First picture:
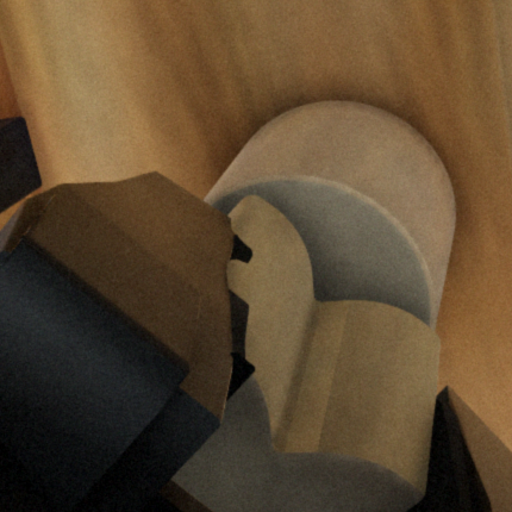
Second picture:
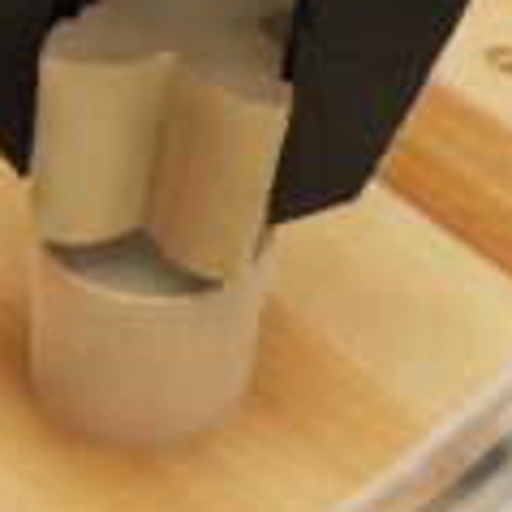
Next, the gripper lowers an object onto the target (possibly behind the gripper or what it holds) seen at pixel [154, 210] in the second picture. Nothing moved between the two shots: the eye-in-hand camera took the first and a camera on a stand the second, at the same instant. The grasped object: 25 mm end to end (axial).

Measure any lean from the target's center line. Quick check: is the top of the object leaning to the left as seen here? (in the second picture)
No.
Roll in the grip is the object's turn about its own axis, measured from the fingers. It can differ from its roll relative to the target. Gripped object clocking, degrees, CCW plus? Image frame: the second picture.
+2°
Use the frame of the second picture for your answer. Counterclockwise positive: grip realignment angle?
-2°
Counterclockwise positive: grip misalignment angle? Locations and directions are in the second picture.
+2°
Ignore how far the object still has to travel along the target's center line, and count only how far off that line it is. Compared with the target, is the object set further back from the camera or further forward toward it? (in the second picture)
Further forward
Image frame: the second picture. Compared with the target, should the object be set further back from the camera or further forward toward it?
Further back
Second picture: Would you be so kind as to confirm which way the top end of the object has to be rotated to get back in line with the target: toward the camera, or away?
Away
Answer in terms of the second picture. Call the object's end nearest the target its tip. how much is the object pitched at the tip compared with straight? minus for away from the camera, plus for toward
-3°
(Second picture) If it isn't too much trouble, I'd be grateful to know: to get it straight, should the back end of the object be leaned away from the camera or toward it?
Away
